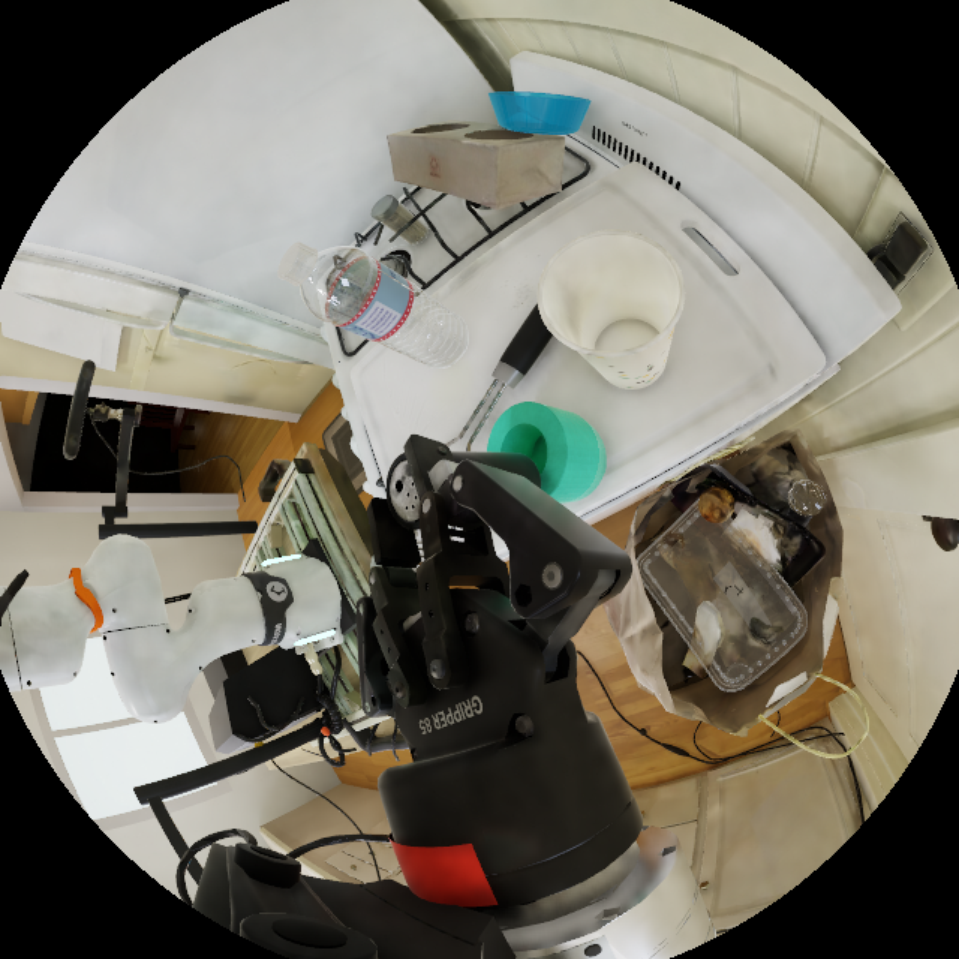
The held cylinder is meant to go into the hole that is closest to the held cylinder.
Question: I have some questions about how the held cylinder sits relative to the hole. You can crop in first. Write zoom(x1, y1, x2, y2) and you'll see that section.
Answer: zoom(380, 390, 630, 640)
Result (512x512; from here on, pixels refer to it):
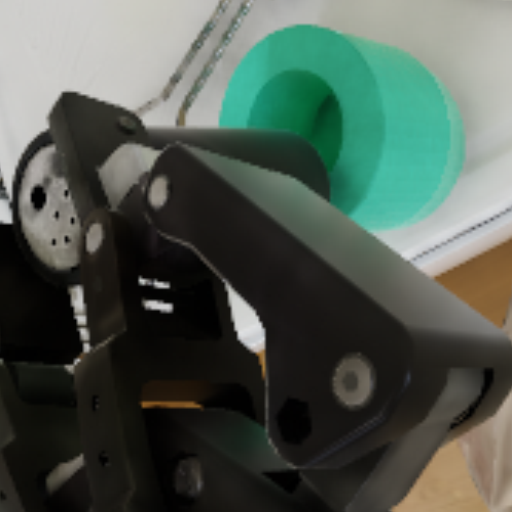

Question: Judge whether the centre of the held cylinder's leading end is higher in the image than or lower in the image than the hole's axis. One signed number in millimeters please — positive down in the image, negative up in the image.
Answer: 19.8

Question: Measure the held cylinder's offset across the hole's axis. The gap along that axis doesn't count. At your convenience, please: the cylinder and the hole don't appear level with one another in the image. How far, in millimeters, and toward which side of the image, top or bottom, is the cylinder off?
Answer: Toward the bottom, 19.8 mm

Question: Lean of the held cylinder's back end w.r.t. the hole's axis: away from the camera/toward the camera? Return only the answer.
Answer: Toward

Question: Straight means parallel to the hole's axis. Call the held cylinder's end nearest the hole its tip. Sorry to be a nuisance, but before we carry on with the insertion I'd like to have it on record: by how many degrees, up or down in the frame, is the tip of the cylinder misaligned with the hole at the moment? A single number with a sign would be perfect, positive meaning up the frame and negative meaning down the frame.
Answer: +2°

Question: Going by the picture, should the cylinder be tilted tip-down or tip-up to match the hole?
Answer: tip-down

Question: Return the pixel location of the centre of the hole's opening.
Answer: (292, 131)

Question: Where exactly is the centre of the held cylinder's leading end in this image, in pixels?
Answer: (278, 190)

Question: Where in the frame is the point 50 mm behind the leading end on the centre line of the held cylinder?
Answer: (177, 198)

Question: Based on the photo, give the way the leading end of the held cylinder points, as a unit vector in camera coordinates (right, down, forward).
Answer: [0.63, -0.04, 0.77]

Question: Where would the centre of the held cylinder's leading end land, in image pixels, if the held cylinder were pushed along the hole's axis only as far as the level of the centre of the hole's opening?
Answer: (290, 190)

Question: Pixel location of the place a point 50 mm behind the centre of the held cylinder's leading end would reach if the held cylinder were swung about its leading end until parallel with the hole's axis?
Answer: (160, 192)
